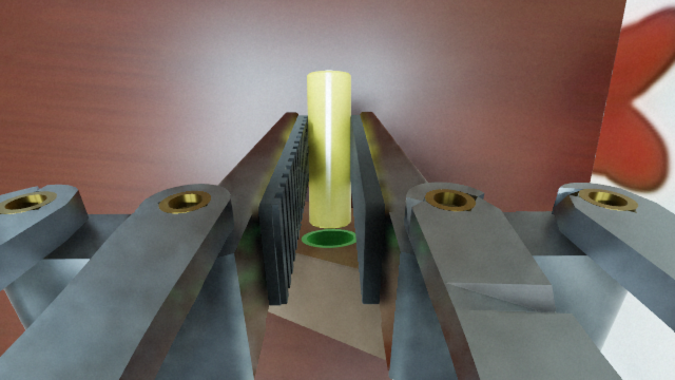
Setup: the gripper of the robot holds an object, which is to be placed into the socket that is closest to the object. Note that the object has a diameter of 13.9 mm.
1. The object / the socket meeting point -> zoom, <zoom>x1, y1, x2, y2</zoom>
<zoom>190, 30, 460, 300</zoom>
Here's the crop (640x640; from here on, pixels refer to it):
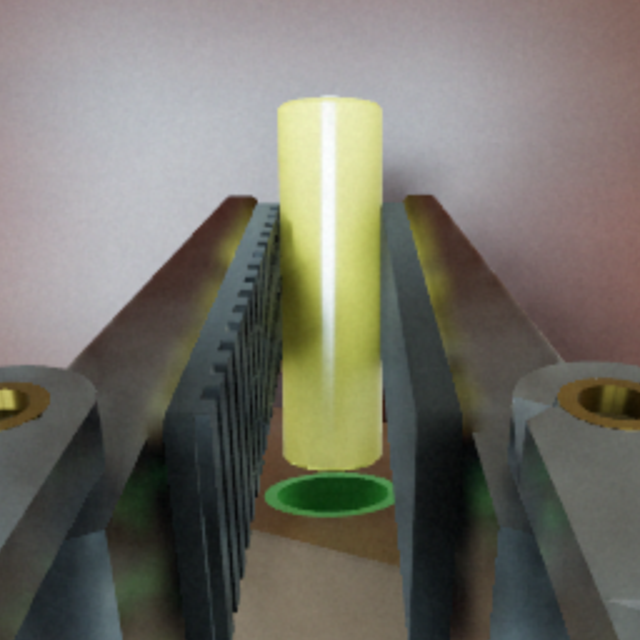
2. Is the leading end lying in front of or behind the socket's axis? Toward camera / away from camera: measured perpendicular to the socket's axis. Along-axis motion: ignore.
In front
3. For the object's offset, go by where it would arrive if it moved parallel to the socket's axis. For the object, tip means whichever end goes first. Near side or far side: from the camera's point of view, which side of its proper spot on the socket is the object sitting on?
Near side
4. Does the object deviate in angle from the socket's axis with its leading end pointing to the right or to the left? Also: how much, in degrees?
Left, 1°
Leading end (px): (332, 467)
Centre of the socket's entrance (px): (333, 492)
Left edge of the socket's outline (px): (277, 494)
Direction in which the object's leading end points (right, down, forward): [0.00, 0.98, 0.17]
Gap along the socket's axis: 6.9 mm
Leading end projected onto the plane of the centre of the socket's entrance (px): (334, 513)
